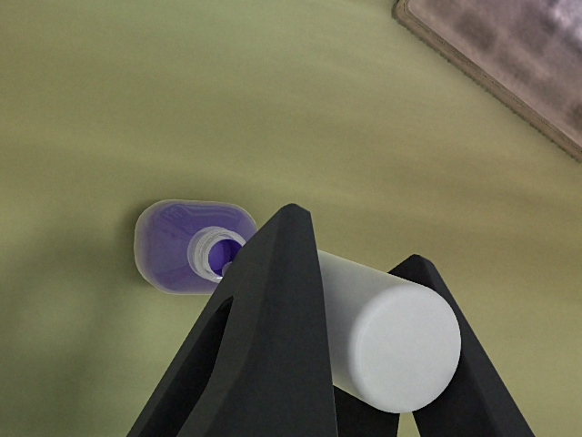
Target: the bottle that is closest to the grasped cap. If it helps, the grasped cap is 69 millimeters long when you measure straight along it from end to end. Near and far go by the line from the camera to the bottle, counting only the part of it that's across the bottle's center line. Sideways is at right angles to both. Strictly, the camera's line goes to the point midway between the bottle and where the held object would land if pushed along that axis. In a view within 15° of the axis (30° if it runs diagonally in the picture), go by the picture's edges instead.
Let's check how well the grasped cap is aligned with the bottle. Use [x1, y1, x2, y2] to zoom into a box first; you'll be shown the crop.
[130, 200, 270, 340]
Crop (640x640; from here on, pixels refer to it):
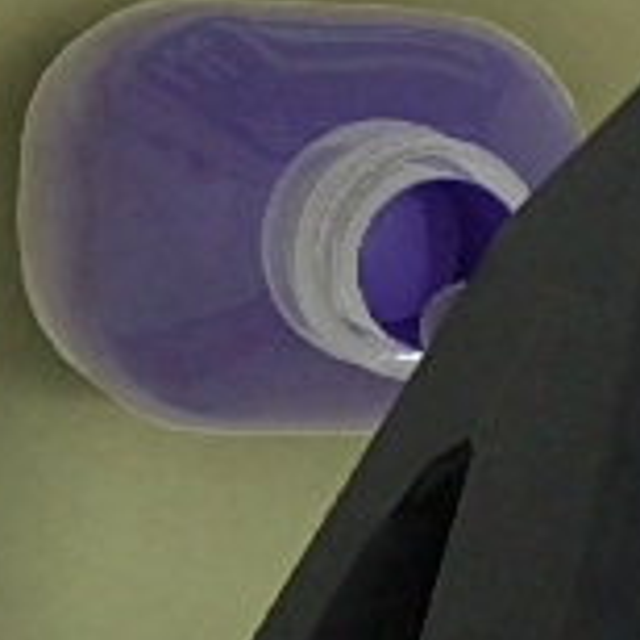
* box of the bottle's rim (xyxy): [360, 179, 527, 352]
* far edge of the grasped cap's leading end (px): [494, 340]
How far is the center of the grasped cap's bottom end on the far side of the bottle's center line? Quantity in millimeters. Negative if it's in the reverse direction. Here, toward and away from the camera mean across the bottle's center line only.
-6.0
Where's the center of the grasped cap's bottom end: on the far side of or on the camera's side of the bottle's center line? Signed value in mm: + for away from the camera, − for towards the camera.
-6.0
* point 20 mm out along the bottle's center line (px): [565, 312]
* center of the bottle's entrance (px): [444, 266]
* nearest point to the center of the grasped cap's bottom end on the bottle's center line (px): [592, 323]
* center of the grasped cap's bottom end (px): [454, 323]
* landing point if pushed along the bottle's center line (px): [323, 265]
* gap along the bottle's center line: 23.9 mm
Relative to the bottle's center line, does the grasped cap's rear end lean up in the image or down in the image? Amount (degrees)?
Hard to tell from this view: probably between 26.0° up and 17.0° down. A closer look or another angle would help.
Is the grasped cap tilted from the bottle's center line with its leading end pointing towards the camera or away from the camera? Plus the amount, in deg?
Can't tell exactly from this view: somewhere between 28.0° towards and 16.0° away. A closer look or another angle would help.
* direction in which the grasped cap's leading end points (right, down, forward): [-0.36, -0.05, 0.93]
